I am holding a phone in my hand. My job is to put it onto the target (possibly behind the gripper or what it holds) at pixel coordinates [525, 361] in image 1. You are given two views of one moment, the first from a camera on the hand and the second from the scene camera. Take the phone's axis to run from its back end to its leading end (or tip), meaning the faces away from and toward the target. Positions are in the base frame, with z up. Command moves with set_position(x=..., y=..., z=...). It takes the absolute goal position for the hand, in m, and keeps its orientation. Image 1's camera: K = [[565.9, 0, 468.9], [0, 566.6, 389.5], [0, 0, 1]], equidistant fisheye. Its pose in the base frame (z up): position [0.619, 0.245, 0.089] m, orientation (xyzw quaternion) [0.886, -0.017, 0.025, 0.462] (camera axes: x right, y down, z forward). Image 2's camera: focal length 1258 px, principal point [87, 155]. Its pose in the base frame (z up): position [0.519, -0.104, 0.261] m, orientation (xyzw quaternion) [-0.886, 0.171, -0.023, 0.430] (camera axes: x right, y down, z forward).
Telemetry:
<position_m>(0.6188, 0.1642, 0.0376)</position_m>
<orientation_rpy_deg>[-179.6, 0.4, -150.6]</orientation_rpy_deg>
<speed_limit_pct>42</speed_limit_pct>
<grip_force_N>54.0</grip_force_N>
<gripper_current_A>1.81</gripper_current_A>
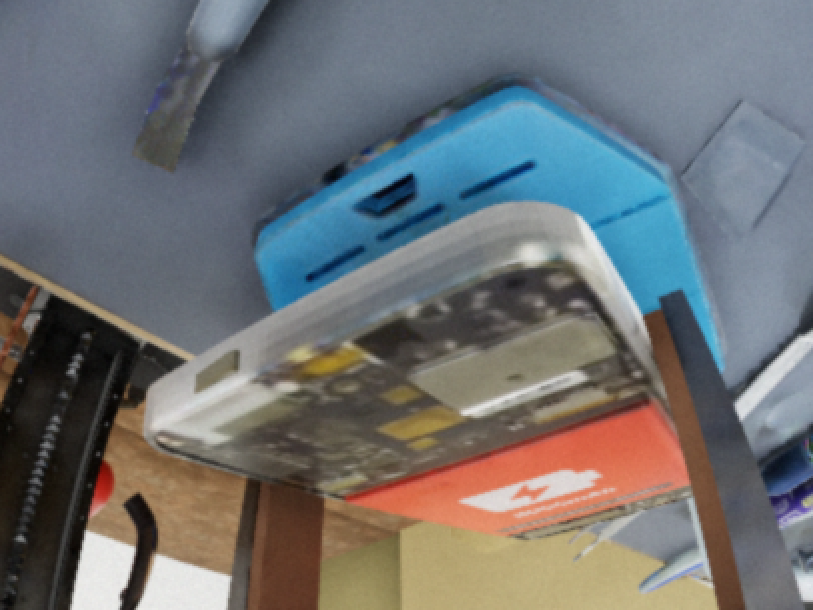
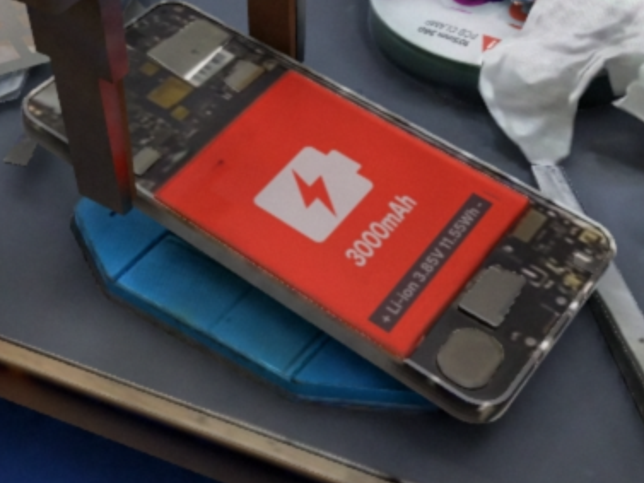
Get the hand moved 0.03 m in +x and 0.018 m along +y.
set_position(x=0.6488, y=0.1822, z=0.0376)
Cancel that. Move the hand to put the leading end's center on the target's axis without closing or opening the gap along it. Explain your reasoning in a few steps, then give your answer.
Now at (0.6188, 0.1642, 0.0376)
Move by (-0.0003, 0.0045, 0.0000)
x: 0.6188 - 0.0003 = 0.6185
y: 0.1642 + 0.0045 = 0.1687
z: 0.0376 + 0.0000 = 0.0376
Answer: set_position(x=0.6185, y=0.1687, z=0.0376)
